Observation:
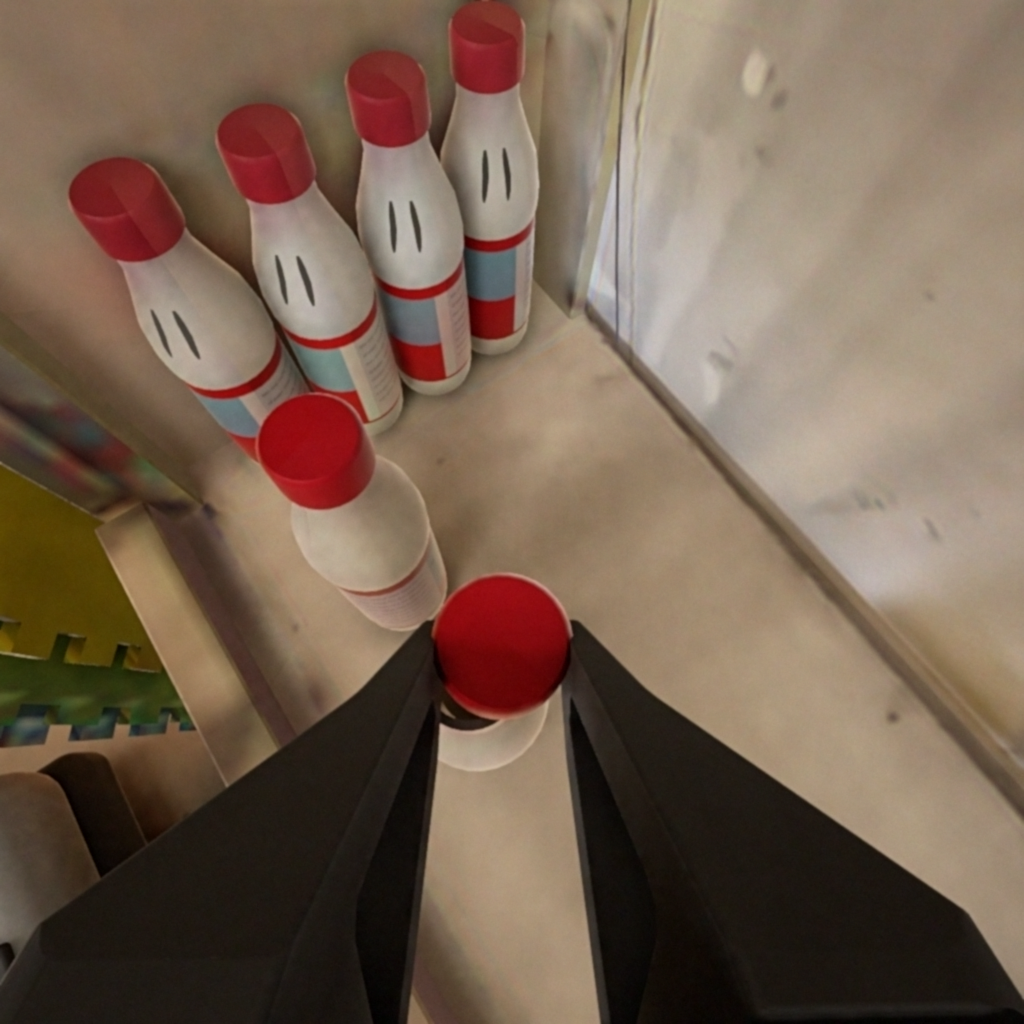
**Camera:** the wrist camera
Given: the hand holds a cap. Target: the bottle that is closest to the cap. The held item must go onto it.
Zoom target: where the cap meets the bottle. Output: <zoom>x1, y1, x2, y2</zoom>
<zoom>350, 490, 670, 810</zoom>
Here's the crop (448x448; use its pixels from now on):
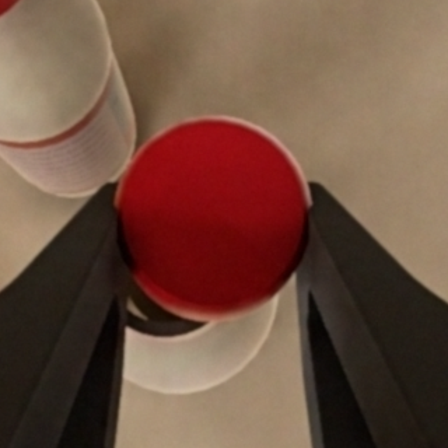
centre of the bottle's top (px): (166, 258)
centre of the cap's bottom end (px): (212, 225)
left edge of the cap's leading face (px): (121, 225)
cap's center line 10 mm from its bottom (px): (213, 215)
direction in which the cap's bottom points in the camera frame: [-0.02, 0.35, 0.94]
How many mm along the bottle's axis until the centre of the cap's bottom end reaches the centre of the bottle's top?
Unclear from nearly end-on: roughly 0 to 13 mm. A side view would settle it.
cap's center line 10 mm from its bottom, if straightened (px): (213, 214)
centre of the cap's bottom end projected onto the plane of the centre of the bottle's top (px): (212, 230)
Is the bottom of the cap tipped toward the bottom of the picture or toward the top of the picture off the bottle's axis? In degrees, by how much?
0 degrees
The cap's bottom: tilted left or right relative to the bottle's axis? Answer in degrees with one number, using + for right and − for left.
0
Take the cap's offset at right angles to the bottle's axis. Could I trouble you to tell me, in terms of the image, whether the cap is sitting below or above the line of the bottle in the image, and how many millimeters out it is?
Above, 3.9 mm
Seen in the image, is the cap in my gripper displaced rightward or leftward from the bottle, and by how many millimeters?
Rightward, 6.4 mm
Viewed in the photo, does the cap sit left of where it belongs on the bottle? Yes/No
No
